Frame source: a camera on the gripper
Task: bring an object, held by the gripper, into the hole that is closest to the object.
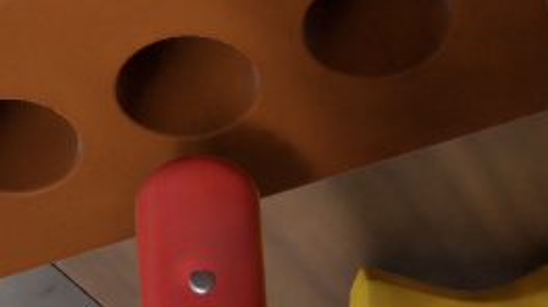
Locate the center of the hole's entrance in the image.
(187, 89)

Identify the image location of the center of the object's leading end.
(195, 163)

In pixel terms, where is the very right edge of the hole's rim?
(259, 84)

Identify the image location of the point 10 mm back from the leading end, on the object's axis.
(199, 234)

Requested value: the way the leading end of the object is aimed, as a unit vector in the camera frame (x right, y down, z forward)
[-0.04, -0.85, 0.53]

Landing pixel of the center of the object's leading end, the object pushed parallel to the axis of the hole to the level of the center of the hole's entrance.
(191, 112)

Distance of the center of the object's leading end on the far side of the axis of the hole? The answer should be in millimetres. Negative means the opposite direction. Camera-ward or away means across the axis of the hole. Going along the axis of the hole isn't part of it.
5

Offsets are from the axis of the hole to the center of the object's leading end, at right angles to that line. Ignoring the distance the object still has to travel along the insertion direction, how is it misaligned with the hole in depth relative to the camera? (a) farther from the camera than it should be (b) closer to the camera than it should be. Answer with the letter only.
a

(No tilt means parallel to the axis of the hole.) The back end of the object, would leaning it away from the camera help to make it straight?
No

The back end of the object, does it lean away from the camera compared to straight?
Yes
